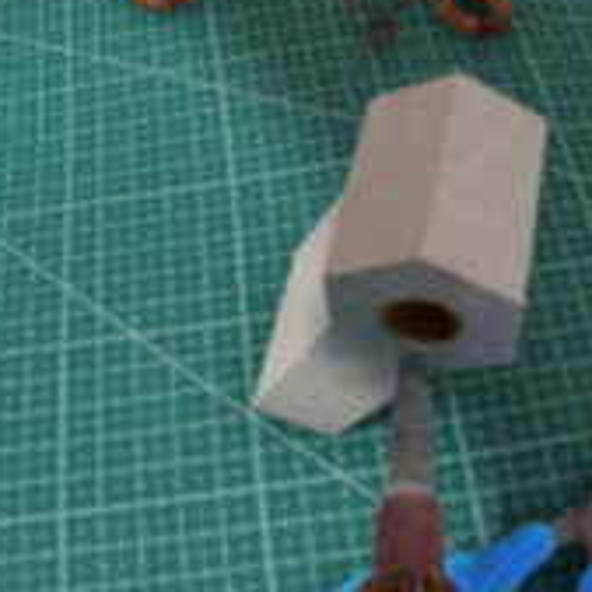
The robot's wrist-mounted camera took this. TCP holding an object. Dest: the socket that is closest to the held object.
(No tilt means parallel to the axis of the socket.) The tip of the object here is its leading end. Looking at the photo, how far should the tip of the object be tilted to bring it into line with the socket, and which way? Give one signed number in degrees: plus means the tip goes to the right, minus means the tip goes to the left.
9°
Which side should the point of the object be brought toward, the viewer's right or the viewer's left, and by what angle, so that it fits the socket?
The viewer's right, 9°
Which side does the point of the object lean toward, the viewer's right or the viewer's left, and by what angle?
The viewer's left, 9°
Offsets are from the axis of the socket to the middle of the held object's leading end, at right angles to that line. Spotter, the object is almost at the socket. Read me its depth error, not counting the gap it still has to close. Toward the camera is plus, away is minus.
-5.8 mm
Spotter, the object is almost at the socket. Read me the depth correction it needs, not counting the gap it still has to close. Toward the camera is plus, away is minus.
+5.8 mm
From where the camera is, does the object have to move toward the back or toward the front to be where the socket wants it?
front
